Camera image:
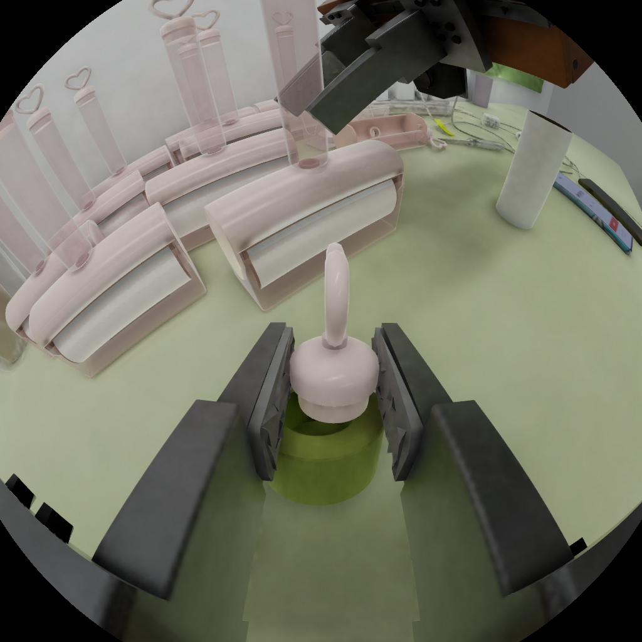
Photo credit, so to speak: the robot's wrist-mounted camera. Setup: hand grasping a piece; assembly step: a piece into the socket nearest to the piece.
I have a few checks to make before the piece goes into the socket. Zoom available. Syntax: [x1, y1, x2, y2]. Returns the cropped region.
[170, 170, 490, 490]
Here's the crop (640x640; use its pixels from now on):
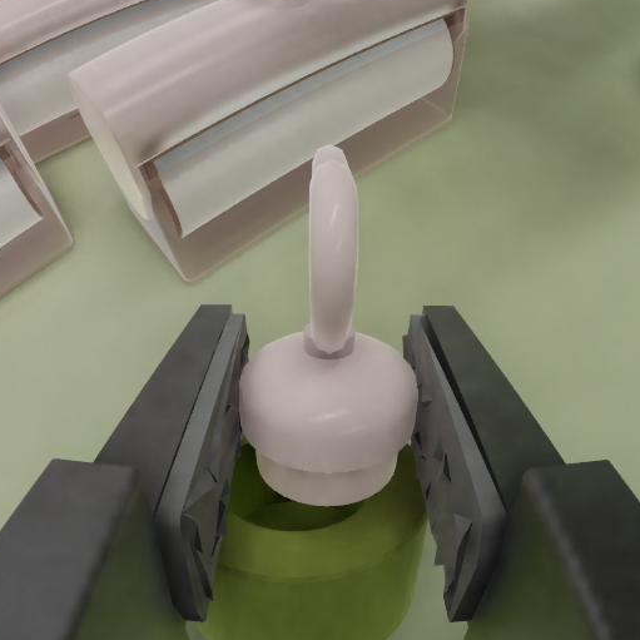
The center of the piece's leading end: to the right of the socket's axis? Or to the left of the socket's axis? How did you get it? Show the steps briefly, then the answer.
Leading end at [326, 457], socket at [295, 476]
Gap along the axis ≈ 5.7 mm
Pushed straight in, it lands at [326, 489]
Its miss has a component of 31.0 px right
Scale that way ≈ 7.06 px/mm
Offset = 31.0 / 7.06 = 4.4 mm
So: right
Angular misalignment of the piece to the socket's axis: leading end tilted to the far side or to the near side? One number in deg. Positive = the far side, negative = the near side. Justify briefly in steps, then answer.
Leading end at [326, 457]
30 mm back along its center line: [330, 238]
If it were straight, that would be at [328, 234]
The difference has a component of 3.8 px to the near side
At about 1.91 px/mm, that's 3.8 / 1.91 = 2.0 mm
Its rear end leans asin(2.0 / 30) = 4° that way, so its leading end points to the far side
So: 4
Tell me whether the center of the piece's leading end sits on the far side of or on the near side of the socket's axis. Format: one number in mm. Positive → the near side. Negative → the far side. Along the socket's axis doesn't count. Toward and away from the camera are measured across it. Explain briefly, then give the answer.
Leading end at [326, 457], socket at [295, 476]
Gap along the axis ≈ 5.7 mm
Pushed straight in, it lands at [326, 489]
Its miss has a component of 13.1 px to the near side
Scale that way ≈ 4.36 px/mm
Offset = 13.1 / 4.36 = 3.0 mm
So: 3.0
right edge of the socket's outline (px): [374, 475]
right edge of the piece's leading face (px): [395, 455]
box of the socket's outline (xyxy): [215, 433, 374, 531]
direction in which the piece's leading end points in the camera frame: [0.01, 0.92, 0.39]
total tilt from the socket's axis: 4°
